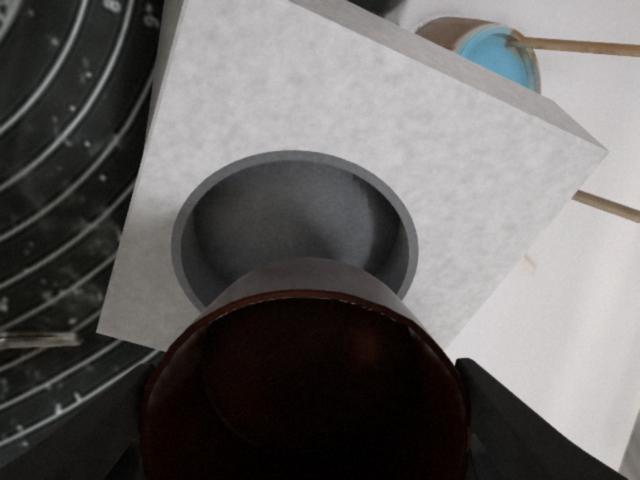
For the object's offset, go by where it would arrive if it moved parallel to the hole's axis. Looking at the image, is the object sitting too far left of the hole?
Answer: No
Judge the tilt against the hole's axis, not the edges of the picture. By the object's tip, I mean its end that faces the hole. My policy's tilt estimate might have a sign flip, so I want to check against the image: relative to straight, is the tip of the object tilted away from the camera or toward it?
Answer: The tip is tilted away from the camera.
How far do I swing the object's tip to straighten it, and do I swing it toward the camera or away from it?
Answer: 19°, toward the camera
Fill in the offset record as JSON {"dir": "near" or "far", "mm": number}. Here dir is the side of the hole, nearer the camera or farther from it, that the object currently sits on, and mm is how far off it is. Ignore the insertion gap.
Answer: {"dir": "far", "mm": 13}
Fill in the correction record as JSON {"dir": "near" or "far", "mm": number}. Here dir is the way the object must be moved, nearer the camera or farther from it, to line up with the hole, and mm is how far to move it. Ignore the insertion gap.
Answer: {"dir": "near", "mm": 13}
